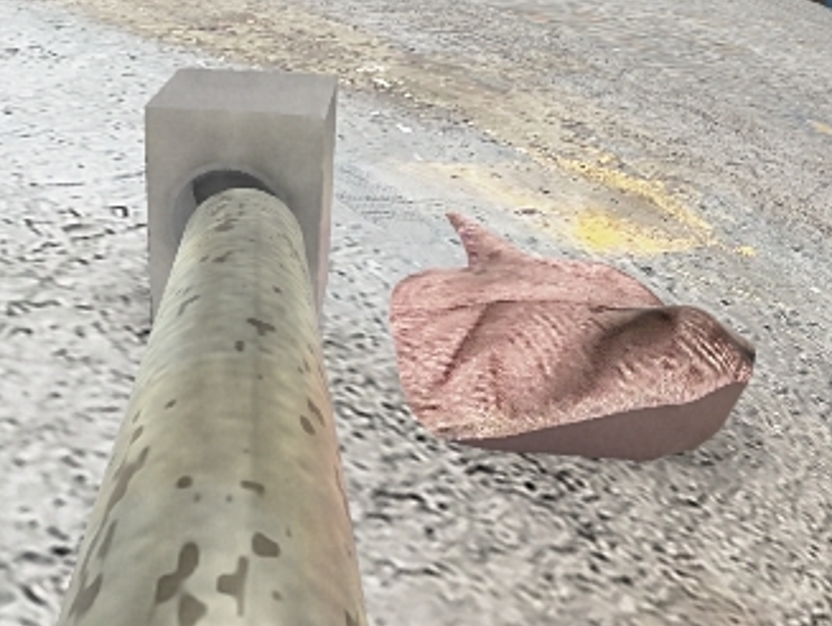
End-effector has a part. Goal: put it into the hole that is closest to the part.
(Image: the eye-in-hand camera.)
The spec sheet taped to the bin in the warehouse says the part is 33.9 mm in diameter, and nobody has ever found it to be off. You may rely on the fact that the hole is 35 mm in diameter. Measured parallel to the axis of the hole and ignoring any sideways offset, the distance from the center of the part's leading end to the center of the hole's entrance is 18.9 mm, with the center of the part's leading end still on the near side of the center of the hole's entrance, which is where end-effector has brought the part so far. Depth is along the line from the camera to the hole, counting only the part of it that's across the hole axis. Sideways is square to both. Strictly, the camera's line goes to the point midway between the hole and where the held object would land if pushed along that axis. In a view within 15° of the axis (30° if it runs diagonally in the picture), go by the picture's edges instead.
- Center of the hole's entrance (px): (228, 224)
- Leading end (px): (242, 247)
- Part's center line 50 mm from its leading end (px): (239, 298)
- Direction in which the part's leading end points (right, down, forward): [0.02, -0.34, 0.94]
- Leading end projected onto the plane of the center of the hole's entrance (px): (253, 221)
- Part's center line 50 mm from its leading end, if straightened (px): (209, 333)
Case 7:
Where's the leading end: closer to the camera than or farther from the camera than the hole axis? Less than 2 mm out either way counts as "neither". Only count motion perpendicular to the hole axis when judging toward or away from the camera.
Closer
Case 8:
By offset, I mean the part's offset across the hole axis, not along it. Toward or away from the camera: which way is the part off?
Toward the camera
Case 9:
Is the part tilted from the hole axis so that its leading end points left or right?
Left
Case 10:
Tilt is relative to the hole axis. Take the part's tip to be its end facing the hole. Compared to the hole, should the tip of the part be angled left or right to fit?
Right.
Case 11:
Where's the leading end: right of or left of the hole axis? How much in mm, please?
Right, 6.5 mm
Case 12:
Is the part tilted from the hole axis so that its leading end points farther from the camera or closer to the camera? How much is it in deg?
Farther, 13°
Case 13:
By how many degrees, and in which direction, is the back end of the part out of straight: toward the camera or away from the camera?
13°, toward the camera
